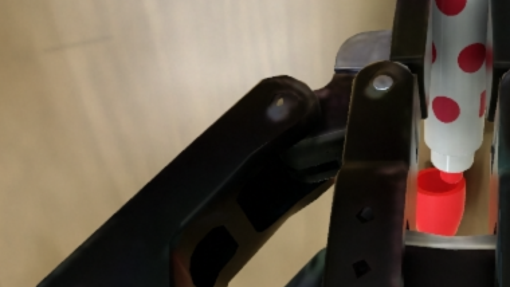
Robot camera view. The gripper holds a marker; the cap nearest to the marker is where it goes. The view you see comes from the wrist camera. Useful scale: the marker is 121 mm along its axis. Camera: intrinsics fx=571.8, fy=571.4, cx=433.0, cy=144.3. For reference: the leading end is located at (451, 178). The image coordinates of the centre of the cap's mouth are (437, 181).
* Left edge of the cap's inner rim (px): (416, 181)
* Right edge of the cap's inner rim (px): (459, 181)
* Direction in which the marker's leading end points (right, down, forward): [-0.02, 0.80, 0.61]
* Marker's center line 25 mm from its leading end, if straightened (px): (453, 103)
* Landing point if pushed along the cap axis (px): (451, 185)
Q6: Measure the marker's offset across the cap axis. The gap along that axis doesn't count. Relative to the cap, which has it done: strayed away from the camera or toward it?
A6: toward
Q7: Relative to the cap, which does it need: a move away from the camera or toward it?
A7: away
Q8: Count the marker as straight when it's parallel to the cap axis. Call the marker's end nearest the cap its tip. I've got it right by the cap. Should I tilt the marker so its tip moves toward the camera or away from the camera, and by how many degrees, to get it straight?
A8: Tip toward the camera, 10°
